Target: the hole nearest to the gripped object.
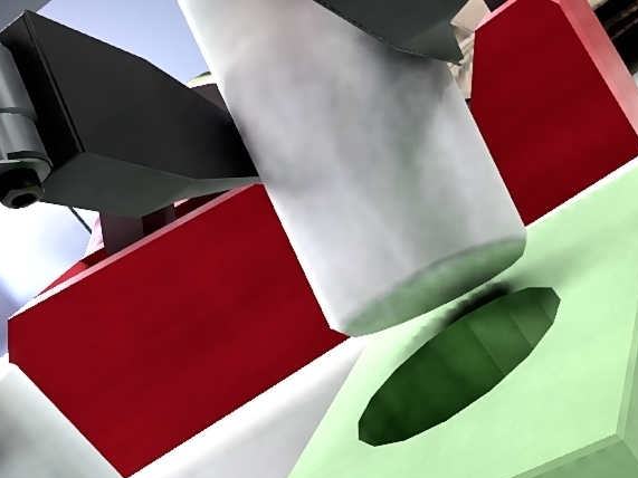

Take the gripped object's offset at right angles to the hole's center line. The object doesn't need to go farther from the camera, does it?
No, it doesn't.
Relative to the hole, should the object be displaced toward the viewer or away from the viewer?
Toward the viewer
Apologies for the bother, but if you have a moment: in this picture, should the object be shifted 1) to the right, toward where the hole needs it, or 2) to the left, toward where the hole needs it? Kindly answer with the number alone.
2
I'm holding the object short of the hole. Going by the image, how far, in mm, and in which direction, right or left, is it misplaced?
3.9 mm, right
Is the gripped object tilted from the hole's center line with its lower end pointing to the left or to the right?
Left
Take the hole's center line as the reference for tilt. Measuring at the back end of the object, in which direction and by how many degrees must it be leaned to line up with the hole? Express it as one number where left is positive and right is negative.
+11°
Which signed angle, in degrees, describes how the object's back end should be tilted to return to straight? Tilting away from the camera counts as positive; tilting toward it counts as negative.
-22°
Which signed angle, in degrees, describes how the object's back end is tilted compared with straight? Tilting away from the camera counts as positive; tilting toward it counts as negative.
+22°
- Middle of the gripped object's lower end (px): (435, 295)
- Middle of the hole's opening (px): (455, 363)
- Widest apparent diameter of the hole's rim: 244 px
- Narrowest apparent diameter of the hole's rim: 76 px
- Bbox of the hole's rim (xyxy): [357, 287, 560, 446]
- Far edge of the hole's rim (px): (435, 334)
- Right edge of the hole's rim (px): (555, 289)
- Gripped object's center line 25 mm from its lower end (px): (371, 159)
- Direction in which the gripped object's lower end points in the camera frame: [0.42, 0.91, -0.03]
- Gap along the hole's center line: 0.0074 m
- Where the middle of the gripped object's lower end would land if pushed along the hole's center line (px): (461, 330)
